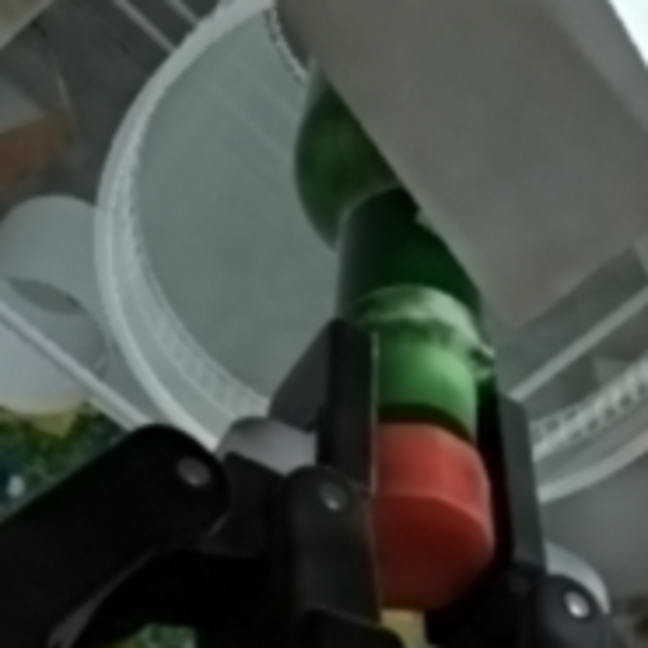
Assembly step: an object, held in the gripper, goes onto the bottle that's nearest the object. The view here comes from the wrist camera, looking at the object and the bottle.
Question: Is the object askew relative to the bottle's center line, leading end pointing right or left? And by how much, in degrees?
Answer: 0 degrees
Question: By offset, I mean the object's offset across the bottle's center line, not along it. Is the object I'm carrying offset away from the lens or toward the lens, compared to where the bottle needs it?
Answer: It's offset away from the lens.
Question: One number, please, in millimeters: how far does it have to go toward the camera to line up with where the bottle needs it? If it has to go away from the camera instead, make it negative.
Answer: +1.6 mm
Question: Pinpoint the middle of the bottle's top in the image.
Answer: (406, 456)
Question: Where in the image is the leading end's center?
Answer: (404, 484)
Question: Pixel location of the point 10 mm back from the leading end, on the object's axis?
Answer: (405, 533)
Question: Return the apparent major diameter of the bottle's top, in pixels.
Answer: 140 px
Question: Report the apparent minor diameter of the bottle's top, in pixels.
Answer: 106 px
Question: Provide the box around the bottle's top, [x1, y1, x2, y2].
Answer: [336, 401, 476, 507]
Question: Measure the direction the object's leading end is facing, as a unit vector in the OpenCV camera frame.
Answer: [-0.07, -0.61, 0.79]
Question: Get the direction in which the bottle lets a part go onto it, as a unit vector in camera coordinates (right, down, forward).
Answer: [-0.06, -0.61, 0.79]
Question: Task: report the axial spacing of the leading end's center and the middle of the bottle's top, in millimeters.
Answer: 4.1 mm
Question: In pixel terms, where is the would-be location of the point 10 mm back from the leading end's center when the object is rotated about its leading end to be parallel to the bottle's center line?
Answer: (404, 533)
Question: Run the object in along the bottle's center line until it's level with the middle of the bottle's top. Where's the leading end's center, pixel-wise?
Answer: (404, 465)
